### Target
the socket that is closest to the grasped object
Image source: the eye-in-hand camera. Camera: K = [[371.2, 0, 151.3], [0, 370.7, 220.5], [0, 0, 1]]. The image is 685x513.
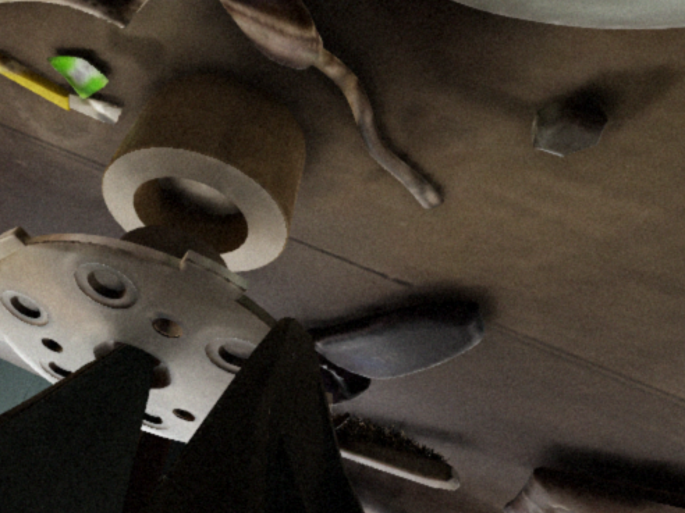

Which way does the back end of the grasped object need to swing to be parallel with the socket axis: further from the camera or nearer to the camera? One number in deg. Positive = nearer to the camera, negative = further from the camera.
-13

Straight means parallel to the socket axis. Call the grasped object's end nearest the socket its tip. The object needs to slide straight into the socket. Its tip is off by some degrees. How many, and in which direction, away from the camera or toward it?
13 degrees, away from the camera.

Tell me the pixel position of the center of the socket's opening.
(188, 219)

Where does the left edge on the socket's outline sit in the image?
(133, 197)

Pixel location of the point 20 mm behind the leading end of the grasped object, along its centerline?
(154, 310)

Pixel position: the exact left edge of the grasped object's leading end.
(115, 247)

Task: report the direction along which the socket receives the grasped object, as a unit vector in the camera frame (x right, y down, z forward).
[0.36, -0.77, 0.53]

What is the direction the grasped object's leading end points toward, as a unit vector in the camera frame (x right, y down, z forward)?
[0.33, -0.63, 0.70]

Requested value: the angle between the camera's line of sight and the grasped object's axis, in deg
51

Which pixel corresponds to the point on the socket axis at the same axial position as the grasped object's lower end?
(167, 270)

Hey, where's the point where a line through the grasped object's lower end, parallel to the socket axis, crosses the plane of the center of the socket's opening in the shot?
(190, 219)

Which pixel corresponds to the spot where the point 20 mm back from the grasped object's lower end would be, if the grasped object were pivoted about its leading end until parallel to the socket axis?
(152, 315)
